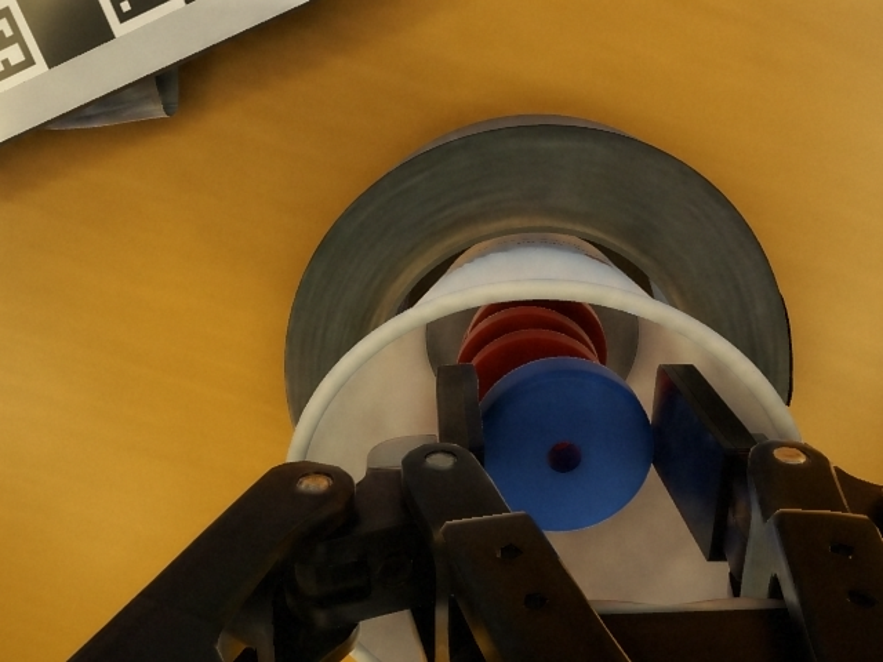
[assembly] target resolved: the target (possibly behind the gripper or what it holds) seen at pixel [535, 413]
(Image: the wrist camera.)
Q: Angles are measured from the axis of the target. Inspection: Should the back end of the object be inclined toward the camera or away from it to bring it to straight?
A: The back end should be inclined 2° toward the camera.

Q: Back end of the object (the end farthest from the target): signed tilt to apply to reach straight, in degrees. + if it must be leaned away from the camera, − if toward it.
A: -2°

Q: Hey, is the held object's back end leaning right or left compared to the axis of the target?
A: Right

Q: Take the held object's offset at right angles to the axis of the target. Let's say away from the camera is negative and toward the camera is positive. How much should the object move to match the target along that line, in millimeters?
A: -5 mm

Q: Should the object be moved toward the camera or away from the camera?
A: away from the camera

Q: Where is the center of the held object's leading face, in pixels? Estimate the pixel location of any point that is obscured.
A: [556, 434]

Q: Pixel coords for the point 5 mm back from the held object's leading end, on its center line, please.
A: [560, 445]

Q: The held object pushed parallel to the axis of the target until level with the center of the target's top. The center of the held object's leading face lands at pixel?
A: [551, 393]

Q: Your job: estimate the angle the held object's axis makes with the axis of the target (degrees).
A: 6°
